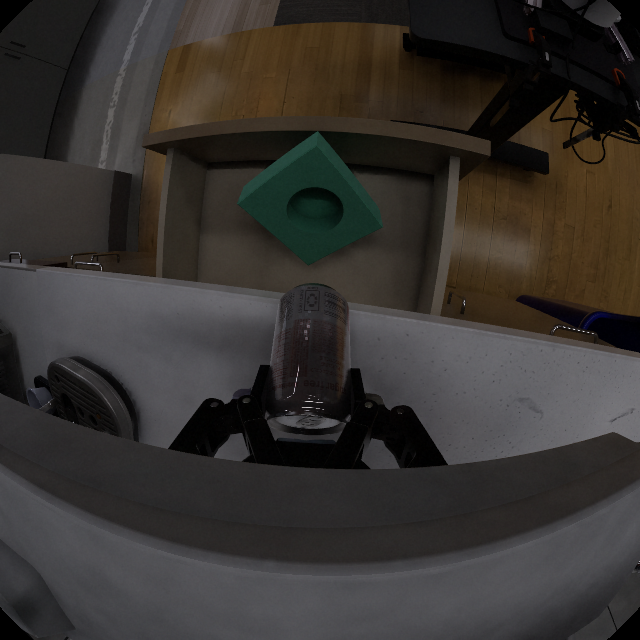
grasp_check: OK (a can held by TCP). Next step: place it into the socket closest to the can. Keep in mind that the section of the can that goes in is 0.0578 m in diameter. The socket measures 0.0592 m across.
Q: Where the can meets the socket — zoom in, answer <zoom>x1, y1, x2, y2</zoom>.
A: <zoom>150, 170, 530, 550</zoom>
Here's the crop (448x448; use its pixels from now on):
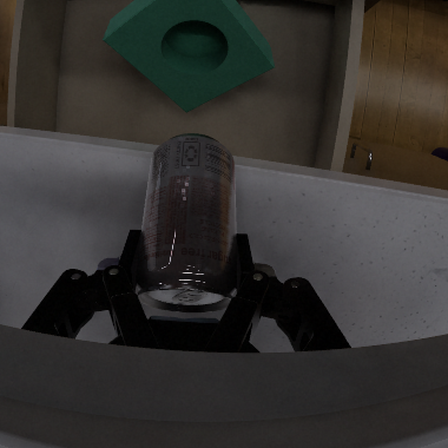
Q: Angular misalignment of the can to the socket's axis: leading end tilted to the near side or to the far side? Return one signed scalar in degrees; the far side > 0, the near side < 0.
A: 0.9
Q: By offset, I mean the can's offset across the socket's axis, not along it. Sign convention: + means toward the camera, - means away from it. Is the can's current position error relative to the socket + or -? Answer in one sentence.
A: The error is -.
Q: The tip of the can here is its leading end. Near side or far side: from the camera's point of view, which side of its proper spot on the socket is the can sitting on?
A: Far side
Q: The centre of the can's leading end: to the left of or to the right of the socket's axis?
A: Right
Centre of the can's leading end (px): (193, 154)
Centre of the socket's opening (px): (194, 48)
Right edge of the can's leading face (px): (226, 156)
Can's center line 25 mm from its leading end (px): (191, 184)
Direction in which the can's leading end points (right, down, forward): [0.03, -0.82, 0.57]
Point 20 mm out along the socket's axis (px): (193, 62)
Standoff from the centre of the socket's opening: 106.1 mm
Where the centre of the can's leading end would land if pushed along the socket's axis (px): (197, 62)
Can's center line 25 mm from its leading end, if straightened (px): (192, 184)
